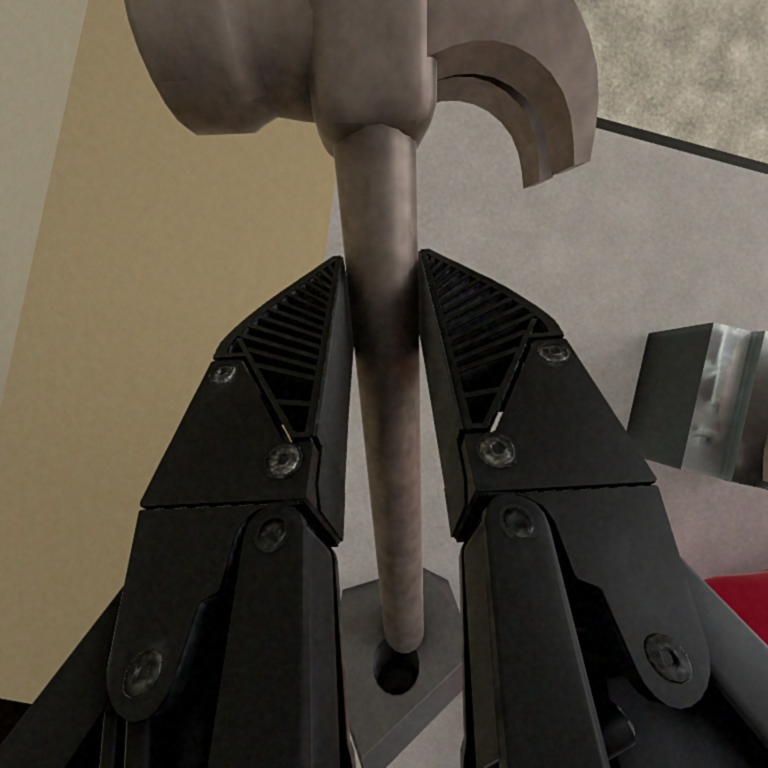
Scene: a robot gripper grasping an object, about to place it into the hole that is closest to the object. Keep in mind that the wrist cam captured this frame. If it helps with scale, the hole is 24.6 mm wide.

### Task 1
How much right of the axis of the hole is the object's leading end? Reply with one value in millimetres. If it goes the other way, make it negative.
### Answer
6
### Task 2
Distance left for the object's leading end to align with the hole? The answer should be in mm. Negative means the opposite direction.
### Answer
6
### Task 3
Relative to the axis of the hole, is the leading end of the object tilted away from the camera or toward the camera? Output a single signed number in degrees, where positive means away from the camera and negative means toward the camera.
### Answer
1.2
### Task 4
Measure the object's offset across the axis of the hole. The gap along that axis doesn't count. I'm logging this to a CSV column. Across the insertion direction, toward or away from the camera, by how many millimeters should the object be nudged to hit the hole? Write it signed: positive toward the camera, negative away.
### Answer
14
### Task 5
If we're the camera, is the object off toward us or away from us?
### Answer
away from us
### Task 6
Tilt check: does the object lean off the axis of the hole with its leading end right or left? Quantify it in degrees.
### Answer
1.1° left
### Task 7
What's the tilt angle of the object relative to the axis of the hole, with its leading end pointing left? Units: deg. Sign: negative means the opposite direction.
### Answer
1.1
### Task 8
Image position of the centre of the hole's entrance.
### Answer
(395, 662)
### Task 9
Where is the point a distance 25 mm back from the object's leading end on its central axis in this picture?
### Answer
(402, 601)
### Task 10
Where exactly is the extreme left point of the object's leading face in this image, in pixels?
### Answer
(384, 631)
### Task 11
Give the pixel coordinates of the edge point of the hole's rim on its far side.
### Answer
(393, 634)
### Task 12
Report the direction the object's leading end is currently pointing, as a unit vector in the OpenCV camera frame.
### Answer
[0.06, 0.92, 0.39]
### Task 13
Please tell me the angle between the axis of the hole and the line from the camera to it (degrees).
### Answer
24.2
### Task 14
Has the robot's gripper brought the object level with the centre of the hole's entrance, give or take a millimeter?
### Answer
Yes
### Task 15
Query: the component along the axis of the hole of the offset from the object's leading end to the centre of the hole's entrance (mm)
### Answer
1
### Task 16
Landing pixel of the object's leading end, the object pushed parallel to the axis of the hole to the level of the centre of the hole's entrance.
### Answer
(403, 629)
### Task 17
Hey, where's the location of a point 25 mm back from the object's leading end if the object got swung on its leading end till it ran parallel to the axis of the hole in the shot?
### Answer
(401, 600)
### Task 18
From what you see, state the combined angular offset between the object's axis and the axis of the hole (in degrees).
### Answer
1.6
